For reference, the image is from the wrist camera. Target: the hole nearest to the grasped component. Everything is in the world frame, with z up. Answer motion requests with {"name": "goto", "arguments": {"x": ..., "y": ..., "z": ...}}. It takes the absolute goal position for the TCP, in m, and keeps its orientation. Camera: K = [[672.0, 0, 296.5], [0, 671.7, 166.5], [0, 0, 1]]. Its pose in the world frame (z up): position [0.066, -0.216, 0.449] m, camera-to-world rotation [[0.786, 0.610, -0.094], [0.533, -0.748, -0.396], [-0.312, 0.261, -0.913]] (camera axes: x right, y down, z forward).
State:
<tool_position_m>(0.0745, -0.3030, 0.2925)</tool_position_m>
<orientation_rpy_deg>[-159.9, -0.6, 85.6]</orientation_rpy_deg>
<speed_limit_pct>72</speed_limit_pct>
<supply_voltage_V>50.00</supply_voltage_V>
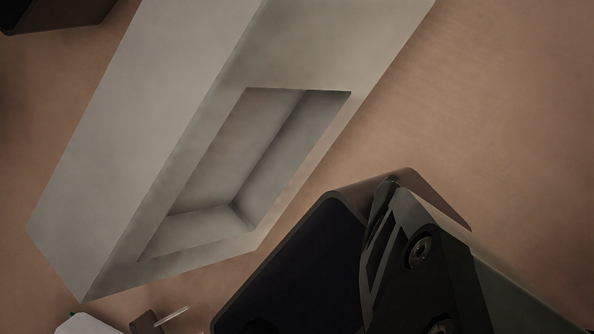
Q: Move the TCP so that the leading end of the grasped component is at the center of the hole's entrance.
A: {"name": "goto", "arguments": {"x": 0.0487, "y": -0.3023, "z": 0.2839}}
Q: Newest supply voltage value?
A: 50.00 V
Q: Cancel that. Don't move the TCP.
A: {"name": "goto", "arguments": {"x": 0.0745, "y": -0.3030, "z": 0.2925}}
